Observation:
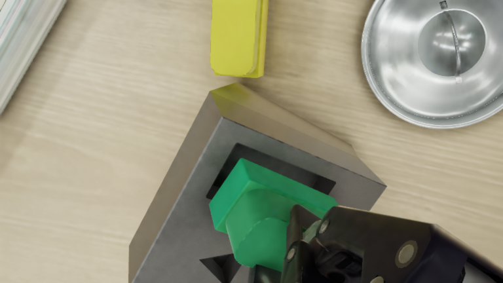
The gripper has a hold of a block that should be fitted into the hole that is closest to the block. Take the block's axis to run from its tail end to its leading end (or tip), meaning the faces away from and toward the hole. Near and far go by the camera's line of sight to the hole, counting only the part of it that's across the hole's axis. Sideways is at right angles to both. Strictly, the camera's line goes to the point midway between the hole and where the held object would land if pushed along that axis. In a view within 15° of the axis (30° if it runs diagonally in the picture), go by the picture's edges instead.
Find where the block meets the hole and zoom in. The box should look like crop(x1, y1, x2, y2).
crop(150, 23, 410, 283)
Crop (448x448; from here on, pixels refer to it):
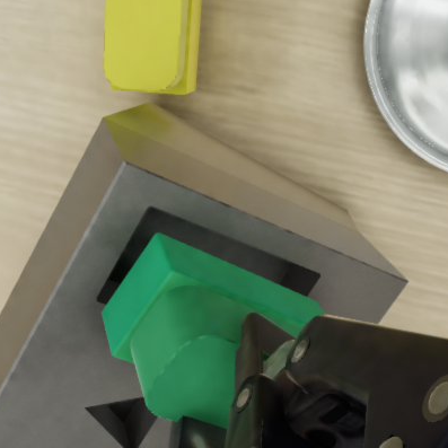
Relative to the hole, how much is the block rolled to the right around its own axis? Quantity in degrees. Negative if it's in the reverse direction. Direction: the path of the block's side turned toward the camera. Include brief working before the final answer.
Across its leading end, its midline runs from [186, 344] to [243, 268]
Matched to the hole, that would run from [188, 345] to [241, 268]
So it's rolled about 3° to the right
Final answer: 3
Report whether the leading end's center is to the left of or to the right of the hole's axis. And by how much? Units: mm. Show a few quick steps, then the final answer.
Leading end at [214, 307], hole at [213, 287]
Gap along the axis ≈ 9.6 mm
Pushed straight in, it lands at [204, 290]
Its miss has a component of 8.7 px to the left
Scale that way ≈ 3.15 px/mm
Offset = 8.7 / 3.15 = 2.8 mm
Final answer: 2.8 mm left
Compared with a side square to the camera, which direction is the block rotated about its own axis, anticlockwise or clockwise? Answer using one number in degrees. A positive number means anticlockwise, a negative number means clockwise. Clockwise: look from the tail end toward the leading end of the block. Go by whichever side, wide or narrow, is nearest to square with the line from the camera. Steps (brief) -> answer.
Across its leading end, its midline runs from [186, 344] to [243, 268]
Square to the camera, that would run from [167, 329] to [260, 286]
So it's rolled about 36° anticlockwise
Final answer: 36
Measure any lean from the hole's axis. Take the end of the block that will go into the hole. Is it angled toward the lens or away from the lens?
Toward the lens
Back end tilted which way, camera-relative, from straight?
Away from the camera.
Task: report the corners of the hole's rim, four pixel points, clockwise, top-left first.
[149, 204], [322, 274], [267, 356], [94, 300]
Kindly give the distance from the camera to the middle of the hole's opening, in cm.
22.4 cm
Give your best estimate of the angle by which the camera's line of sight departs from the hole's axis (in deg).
38
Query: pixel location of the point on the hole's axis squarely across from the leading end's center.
[222, 304]
